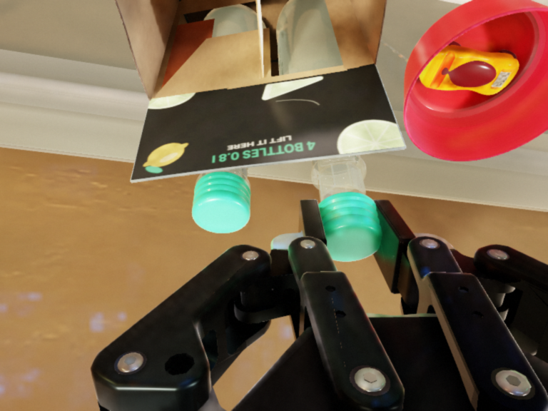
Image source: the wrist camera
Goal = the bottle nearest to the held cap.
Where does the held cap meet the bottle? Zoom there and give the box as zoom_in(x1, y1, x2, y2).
zoom_in(270, 160, 400, 290)
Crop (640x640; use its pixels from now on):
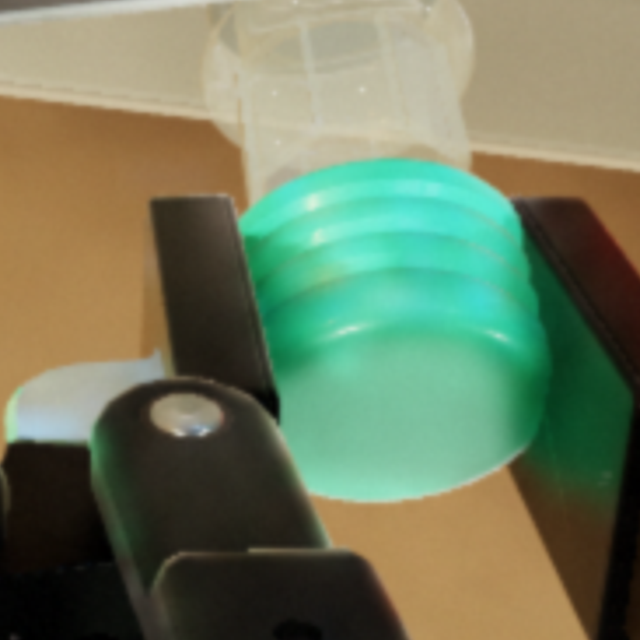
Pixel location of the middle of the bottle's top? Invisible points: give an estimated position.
[359, 195]
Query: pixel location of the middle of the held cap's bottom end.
[368, 256]
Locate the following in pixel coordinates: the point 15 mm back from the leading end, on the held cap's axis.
[391, 402]
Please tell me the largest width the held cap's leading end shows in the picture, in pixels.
312 px
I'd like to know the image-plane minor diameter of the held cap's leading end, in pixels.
194 px
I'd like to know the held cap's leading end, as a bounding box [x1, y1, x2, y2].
[214, 151, 524, 349]
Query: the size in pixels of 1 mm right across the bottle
11.4
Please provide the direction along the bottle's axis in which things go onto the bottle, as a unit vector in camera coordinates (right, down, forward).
[-0.03, -0.76, 0.65]
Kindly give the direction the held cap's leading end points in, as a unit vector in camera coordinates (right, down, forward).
[-0.01, -0.76, 0.65]
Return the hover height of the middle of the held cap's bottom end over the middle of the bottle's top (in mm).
9.6 mm
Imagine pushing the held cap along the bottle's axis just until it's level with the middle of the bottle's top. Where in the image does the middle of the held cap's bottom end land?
[352, 170]
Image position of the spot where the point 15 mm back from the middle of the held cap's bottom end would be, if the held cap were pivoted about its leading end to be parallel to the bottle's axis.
[394, 402]
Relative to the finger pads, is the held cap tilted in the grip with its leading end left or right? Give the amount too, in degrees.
left, 1°
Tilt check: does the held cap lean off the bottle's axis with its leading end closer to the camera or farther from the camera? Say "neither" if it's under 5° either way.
neither
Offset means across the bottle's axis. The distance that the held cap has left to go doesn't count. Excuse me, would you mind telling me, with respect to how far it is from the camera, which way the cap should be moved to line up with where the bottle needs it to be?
Farther from the camera
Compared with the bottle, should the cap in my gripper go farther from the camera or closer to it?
It should go farther from the camera.
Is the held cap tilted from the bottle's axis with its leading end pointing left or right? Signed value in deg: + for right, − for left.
+1
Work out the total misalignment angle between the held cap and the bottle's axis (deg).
1°
